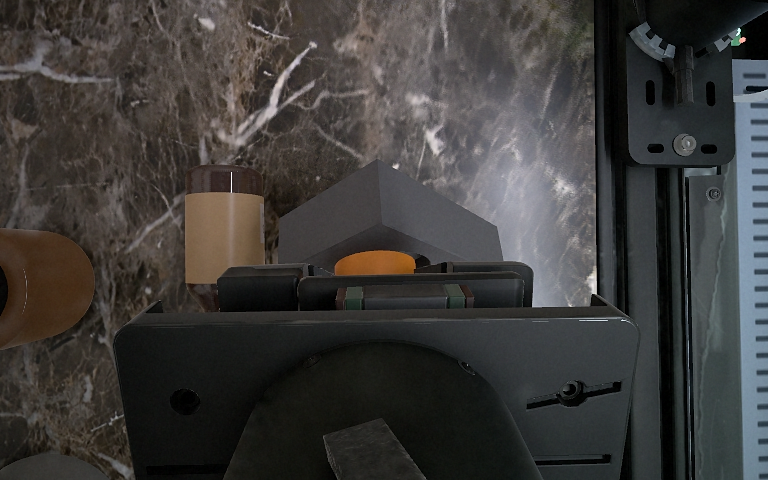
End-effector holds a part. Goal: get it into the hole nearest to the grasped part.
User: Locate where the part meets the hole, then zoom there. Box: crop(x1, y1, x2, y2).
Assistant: crop(280, 150, 490, 360)
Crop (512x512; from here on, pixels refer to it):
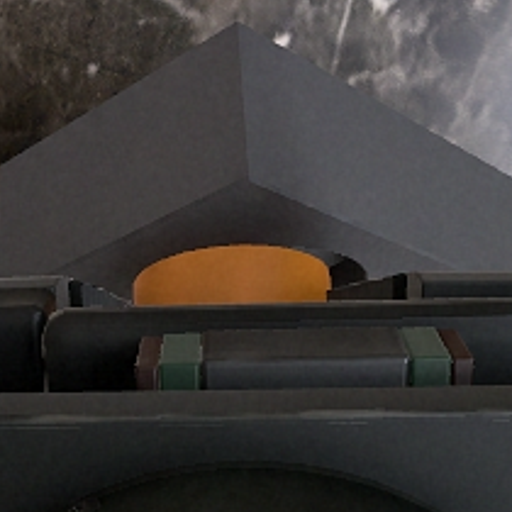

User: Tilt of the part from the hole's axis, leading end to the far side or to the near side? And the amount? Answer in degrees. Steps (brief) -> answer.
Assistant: Leading end at (231, 283)
10 mm back along its center line: (235, 340)
If it were straight, that would be at (235, 339)
The difference has a component of 0.3 px to the far side
At about 1.93 px/mm, that's 0.3 / 1.93 = 0.2 mm
Its tail end leans asin(0.2 / 10) = 1° that way, so its leading end points to the near side
Answer: 1° to the near side

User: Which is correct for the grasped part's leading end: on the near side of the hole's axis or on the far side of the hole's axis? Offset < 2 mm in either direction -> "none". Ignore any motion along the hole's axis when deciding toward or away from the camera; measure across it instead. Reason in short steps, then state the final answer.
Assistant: Leading end at (231, 283), hole at (267, 287)
Gap along the axis ≈ 5.0 mm
Pushed straight in, it lands at (230, 255)
Its miss has a component of 33.8 px to the near side
Scale that way ≈ 2.11 px/mm
Offset = 33.8 / 2.11 = 16.0 mm
Answer: near side
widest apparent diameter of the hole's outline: 201 px
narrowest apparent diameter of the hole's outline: 73 px
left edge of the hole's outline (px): (166, 294)
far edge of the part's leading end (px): (235, 314)
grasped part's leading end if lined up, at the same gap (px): (269, 312)
